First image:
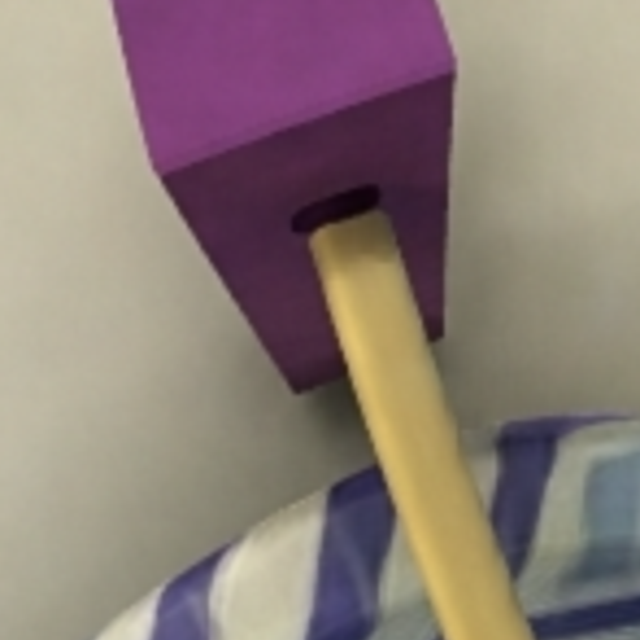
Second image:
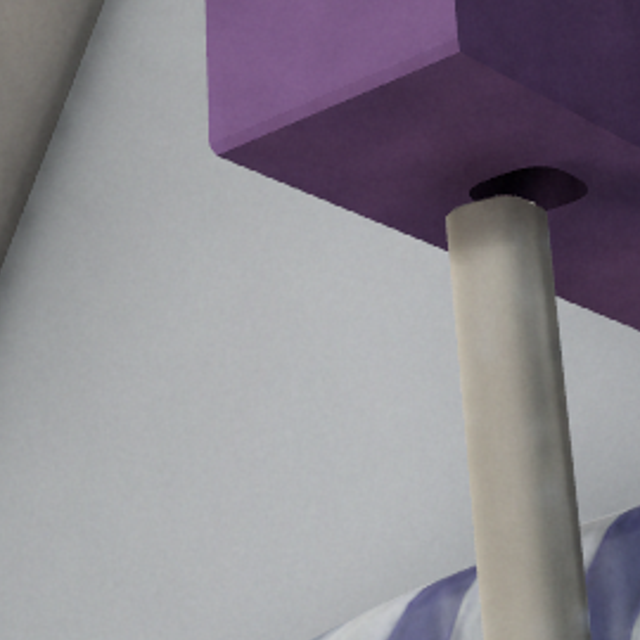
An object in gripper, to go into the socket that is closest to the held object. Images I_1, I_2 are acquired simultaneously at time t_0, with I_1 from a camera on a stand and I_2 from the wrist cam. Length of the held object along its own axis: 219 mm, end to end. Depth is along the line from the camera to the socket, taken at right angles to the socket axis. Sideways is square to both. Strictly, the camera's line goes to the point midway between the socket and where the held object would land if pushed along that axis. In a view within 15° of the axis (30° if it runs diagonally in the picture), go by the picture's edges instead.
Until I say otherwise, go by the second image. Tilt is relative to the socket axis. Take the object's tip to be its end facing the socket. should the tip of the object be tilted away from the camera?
yes

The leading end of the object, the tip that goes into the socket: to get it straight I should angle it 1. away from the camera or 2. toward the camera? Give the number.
1

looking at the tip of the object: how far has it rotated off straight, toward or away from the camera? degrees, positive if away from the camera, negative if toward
-4°

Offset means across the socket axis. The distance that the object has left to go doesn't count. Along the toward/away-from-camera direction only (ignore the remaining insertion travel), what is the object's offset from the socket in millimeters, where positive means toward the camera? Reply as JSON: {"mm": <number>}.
{"mm": 3.3}

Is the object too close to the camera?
Yes.

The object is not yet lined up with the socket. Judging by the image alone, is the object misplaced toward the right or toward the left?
Toward the left
